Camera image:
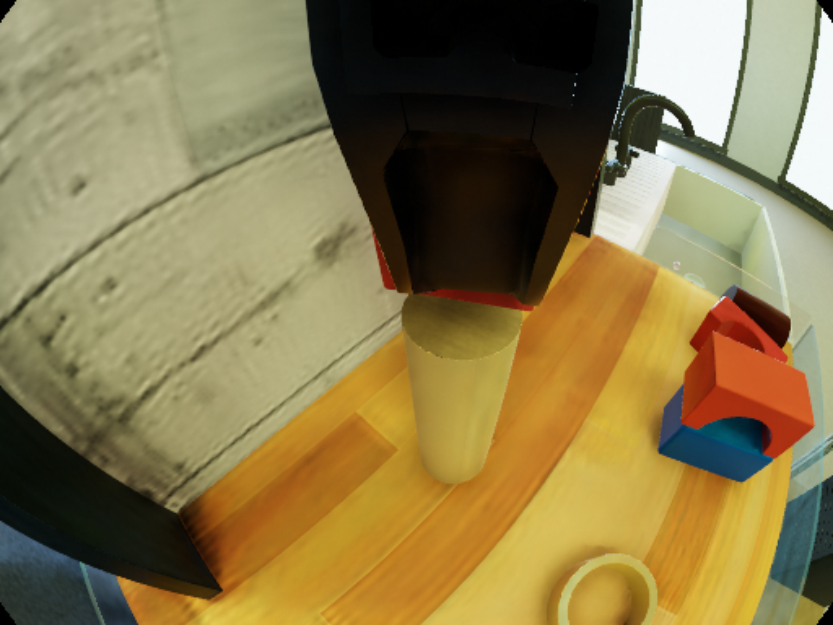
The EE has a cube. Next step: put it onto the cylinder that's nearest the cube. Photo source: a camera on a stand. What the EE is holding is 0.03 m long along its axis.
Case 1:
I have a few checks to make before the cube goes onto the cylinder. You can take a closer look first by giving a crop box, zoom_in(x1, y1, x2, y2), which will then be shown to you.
zoom_in(340, 190, 590, 440)
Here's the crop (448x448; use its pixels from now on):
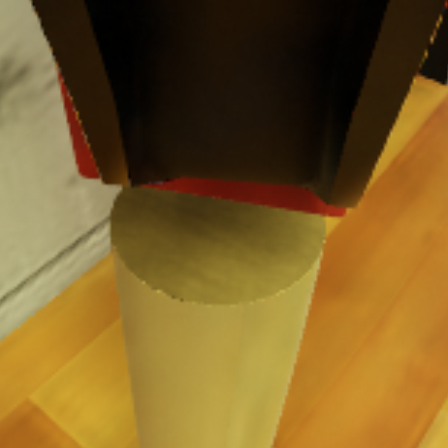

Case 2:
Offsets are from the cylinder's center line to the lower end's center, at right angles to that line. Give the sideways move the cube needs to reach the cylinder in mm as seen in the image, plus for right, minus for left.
-1.5 mm

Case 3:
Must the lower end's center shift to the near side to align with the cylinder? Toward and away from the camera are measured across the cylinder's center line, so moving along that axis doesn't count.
Yes

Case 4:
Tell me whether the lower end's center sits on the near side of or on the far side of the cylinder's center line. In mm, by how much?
3.2 mm to the far side

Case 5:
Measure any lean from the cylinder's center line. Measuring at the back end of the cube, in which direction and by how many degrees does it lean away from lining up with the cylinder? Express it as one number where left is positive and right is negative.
+2°

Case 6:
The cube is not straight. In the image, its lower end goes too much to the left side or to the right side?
right

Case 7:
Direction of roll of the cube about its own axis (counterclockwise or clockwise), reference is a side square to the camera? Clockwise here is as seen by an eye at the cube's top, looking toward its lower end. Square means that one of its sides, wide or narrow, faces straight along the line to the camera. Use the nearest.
Clockwise

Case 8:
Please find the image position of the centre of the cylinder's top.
(218, 217)

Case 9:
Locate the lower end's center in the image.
(234, 117)

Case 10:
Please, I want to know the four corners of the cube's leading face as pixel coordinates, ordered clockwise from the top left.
(153, 46), (359, 70), (345, 222), (77, 179)

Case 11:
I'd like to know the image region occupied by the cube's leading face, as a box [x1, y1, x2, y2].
[77, 46, 359, 222]

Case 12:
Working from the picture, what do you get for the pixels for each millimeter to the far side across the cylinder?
5.3

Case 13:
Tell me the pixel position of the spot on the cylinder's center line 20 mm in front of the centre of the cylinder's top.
(222, 90)

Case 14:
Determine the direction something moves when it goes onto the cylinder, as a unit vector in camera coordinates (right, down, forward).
[0.06, 0.71, 0.71]

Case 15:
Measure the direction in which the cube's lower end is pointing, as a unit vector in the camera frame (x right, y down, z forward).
[0.10, 0.69, 0.71]

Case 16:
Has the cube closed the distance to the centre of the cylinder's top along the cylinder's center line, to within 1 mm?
No

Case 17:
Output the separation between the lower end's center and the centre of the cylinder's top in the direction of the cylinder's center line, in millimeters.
14.0

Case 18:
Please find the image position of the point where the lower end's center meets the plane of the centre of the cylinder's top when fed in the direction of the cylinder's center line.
(229, 201)

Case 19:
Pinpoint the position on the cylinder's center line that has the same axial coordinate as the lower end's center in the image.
(221, 133)
